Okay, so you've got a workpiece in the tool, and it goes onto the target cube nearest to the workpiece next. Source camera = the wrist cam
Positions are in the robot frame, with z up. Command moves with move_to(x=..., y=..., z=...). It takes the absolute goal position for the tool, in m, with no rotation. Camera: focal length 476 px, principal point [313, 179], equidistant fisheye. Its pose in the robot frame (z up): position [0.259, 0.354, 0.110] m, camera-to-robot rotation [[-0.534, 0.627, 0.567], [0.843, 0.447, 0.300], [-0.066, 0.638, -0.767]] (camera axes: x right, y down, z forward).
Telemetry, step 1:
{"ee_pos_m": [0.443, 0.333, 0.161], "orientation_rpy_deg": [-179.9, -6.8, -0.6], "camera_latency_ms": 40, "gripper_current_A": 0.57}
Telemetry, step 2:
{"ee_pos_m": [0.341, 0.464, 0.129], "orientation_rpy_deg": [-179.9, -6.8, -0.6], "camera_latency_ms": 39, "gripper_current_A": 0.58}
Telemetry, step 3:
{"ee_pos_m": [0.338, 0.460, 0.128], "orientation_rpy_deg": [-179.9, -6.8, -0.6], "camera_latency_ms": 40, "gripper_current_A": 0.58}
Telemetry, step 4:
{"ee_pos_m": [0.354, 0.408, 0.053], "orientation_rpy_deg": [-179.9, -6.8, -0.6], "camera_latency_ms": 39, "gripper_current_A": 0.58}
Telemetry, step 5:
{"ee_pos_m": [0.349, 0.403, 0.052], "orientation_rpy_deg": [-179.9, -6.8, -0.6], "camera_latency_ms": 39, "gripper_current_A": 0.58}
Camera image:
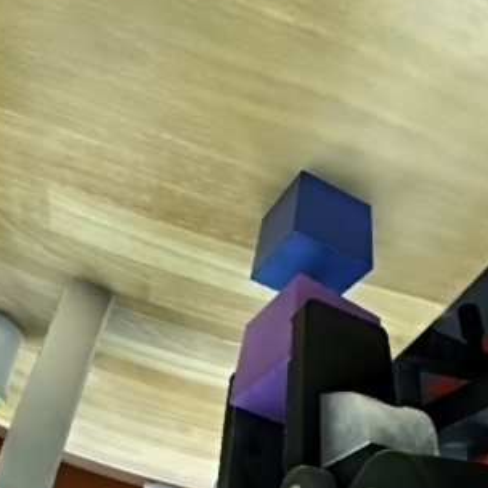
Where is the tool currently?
[0.349, 0.403, 0.052]
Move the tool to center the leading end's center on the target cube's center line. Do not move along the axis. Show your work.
Now at [0.349, 0.403, 0.052]
Move by [0.000, -0.002, 0.000]
x: 0.349 + 0.000 = 0.349
y: 0.403 - 0.002 = 0.401
z: 0.052 + 0.000 = 0.052
Answer: move_to(x=0.349, y=0.401, z=0.052)
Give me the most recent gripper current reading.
0.58 A
